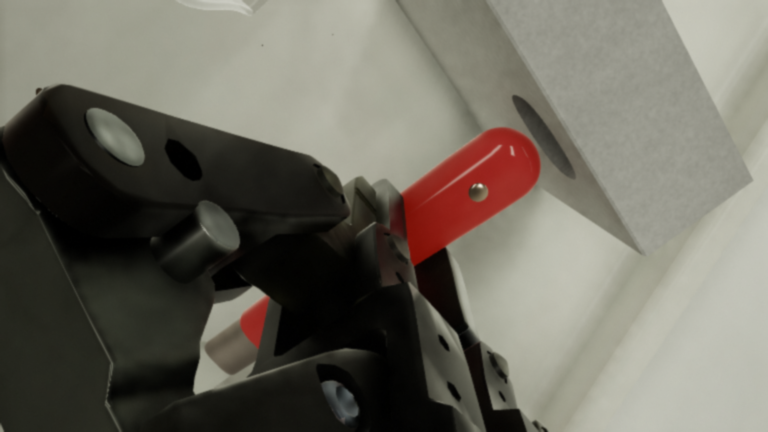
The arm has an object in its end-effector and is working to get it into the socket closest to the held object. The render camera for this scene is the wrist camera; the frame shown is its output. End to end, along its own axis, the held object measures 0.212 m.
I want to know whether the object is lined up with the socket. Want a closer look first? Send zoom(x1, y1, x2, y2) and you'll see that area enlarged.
zoom(360, 50, 600, 290)
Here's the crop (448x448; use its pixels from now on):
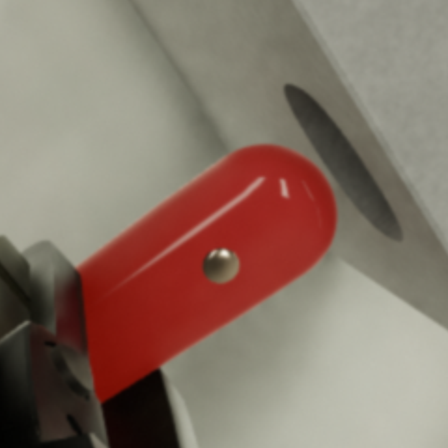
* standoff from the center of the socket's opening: 2.6 mm

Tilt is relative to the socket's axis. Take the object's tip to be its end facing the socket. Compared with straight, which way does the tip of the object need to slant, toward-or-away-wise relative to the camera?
Away from the camera

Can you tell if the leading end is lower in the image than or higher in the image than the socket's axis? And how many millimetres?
0.2 mm higher
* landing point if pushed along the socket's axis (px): x=341, y=162
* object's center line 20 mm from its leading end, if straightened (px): x=195, y=270

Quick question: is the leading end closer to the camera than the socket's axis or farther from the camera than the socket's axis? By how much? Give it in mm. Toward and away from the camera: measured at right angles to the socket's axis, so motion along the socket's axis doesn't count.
0.4 mm farther

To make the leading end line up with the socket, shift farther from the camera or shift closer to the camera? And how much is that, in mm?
0.4 mm closer
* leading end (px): x=324, y=174
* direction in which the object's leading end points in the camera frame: [0.80, -0.56, -0.24]

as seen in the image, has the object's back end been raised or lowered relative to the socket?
it's been raised.

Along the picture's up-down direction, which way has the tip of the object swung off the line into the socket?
Downward
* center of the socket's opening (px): x=342, y=163
